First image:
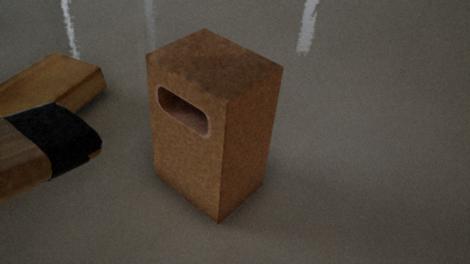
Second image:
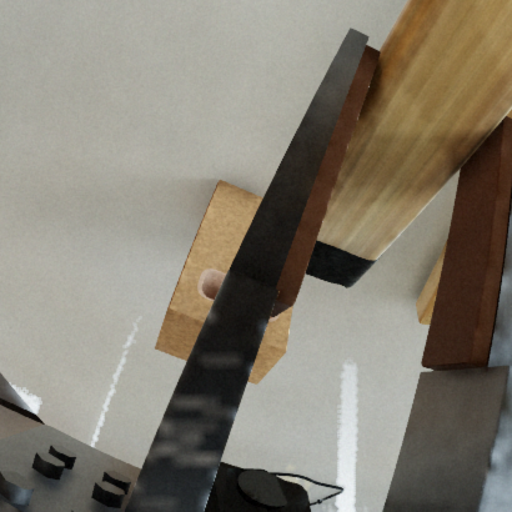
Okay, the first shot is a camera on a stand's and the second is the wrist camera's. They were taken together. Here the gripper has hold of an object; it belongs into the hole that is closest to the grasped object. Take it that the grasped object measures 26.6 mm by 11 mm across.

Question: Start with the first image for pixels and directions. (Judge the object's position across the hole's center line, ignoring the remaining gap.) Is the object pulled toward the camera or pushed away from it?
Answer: pushed
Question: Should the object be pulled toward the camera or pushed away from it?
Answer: pulled
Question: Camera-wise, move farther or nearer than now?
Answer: Nearer
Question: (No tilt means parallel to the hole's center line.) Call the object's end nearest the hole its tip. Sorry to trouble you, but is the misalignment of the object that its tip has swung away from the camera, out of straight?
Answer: Yes
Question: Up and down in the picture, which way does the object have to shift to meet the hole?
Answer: Down
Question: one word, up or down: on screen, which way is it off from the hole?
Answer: up
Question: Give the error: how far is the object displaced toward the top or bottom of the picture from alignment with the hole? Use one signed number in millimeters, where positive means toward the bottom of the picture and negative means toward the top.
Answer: -13 mm
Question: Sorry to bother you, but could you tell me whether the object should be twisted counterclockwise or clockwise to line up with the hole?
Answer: Counterclockwise
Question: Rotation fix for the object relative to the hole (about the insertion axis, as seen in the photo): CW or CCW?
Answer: CCW
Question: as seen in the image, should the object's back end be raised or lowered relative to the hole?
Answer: it should be lowered.
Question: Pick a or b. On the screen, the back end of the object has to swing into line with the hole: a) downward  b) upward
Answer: a
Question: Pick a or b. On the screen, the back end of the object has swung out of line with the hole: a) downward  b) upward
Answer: b
